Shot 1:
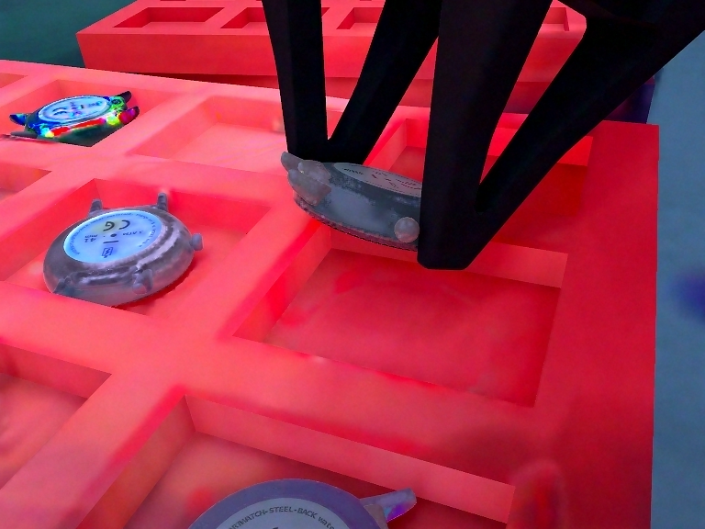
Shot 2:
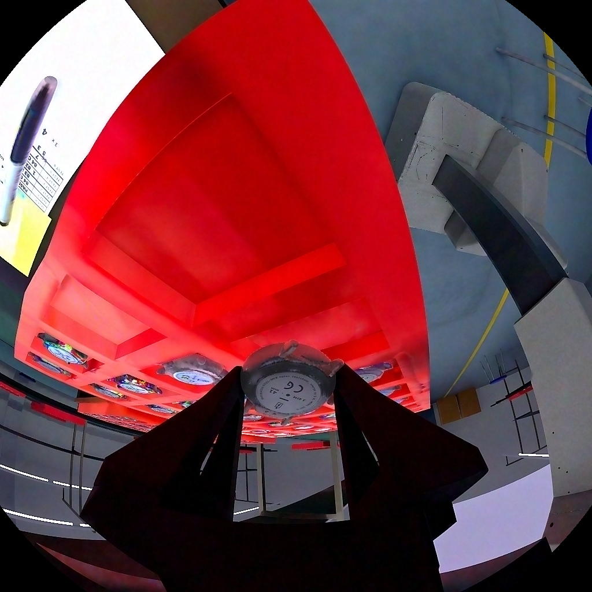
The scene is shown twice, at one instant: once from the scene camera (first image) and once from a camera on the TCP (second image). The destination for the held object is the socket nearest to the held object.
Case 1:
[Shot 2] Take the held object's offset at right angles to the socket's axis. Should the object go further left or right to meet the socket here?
right
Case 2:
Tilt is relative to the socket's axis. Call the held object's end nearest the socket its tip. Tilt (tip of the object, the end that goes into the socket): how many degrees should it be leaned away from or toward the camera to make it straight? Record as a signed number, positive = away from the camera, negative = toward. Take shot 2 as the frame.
-26°
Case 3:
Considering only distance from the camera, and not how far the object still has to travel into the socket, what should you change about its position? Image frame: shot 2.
Move it farther from the camera
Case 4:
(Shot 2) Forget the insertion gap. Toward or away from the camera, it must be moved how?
Away from the camera
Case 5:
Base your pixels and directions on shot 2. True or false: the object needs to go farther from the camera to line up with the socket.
True
